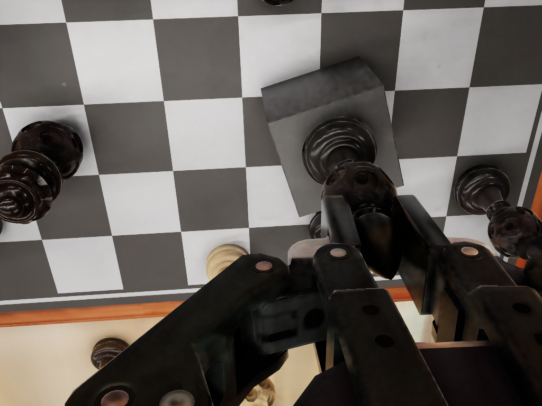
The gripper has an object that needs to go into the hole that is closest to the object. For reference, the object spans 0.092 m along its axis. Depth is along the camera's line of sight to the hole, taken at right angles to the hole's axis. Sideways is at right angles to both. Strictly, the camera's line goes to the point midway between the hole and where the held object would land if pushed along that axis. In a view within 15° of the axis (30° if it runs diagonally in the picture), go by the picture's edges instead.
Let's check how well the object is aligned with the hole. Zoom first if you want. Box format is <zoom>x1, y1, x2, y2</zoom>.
<zoom>160, 0, 490, 330</zoom>
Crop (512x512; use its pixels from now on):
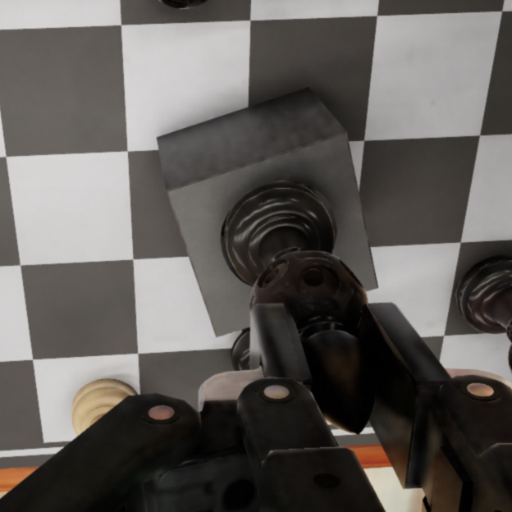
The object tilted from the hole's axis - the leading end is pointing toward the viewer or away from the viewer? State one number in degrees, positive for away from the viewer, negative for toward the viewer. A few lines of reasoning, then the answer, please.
If it were straight, the object would be seen about 27° from end-on
It's seen about 26° from end-on
Its back end leans 27 - 26 = 1° toward the viewer, so its leading end points away from the viewer
So: +1
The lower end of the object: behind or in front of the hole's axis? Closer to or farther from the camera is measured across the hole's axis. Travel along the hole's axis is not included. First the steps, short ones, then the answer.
Leading end at x=274, y=229, hole at x=279, y=237
Gap along the axis ≈ 4.8 mm
Pushed straight in, it lands at x=271, y=222
Its miss has a component of 17.0 px toward the viewer
Scale that way ≈ 3.13 px/mm
Offset = 17.0 / 3.13 = 5.4 mm
So: in front
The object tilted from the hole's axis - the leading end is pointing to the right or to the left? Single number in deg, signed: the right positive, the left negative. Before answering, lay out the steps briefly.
Leading end at x=274, y=229
50 mm back along its center line: x=309, y=319
If it were straight, that would be at x=315, y=321
The difference has a component of 5.3 px to the left
At about 4.52 px/mm, that's 5.3 / 4.52 = 1.2 mm
Its back end leans asin(1.2 / 50) = 1° that way, so its leading end points to the right
So: +1
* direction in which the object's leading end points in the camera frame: [-0.04, -0.50, 0.87]
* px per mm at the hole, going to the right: 3.5
